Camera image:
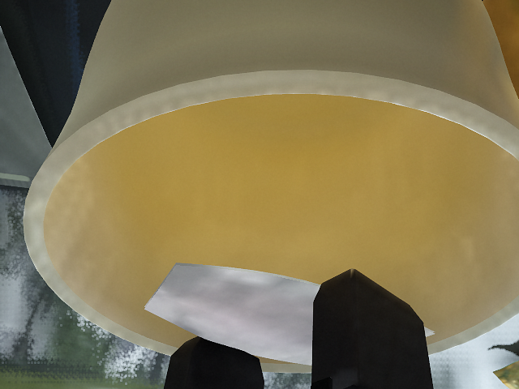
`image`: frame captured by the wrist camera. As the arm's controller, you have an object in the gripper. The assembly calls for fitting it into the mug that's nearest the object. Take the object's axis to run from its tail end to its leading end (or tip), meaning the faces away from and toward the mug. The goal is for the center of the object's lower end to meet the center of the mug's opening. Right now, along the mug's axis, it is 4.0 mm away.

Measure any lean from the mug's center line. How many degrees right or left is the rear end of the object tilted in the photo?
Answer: 6° right.

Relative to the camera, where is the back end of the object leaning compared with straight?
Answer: Away from the camera

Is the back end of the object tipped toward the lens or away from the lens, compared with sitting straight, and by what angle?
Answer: Away from the lens, 6°

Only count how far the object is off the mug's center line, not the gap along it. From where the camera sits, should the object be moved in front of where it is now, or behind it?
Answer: in front

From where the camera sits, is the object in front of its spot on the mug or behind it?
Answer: behind

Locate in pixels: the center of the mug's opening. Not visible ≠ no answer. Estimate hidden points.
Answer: [291, 280]

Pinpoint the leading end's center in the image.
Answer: [271, 305]

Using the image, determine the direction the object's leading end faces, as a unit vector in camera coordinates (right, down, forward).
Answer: [-0.08, -0.84, 0.54]

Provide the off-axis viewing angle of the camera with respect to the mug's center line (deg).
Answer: 60 degrees

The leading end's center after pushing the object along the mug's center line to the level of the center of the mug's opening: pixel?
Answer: [271, 285]

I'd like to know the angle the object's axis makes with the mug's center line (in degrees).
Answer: 9 degrees
